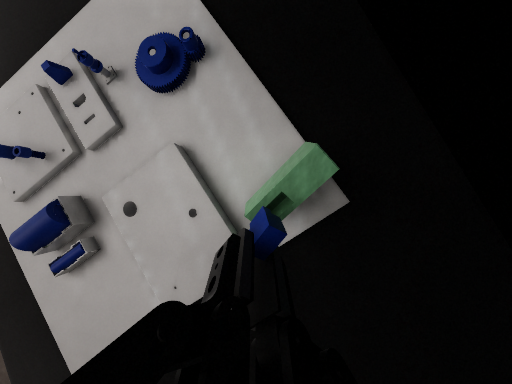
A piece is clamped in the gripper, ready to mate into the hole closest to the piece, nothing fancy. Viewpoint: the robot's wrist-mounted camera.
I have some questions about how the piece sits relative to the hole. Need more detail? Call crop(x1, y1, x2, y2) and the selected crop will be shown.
crop(180, 150, 300, 270)
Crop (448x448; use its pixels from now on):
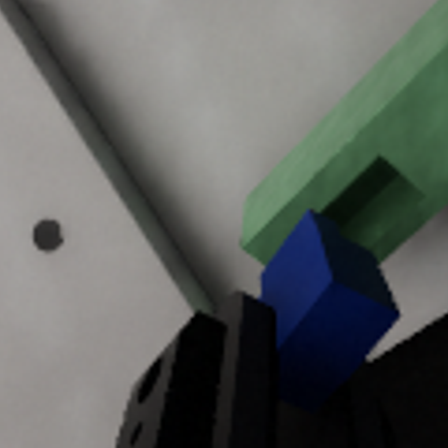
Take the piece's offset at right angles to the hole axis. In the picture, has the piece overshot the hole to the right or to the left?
It has overshot to the left.
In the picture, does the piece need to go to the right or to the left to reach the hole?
It needs to go to the right.
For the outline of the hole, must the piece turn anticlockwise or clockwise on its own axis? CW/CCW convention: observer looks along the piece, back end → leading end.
clockwise
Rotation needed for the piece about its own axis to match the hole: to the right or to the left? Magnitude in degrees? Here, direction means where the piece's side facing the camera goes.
9° right
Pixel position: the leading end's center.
[301, 251]
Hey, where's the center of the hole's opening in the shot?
[363, 213]
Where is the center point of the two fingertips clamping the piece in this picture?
[268, 390]
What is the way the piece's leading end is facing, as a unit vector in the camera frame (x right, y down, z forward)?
[-0.09, -0.38, 0.92]
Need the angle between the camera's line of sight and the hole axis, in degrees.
28
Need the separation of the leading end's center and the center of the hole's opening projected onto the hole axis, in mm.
9.8
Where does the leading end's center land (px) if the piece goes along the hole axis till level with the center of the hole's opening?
[299, 226]
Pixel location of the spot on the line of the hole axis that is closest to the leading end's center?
[371, 237]
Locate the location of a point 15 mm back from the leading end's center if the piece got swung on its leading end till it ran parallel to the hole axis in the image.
[306, 300]
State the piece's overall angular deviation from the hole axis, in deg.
5
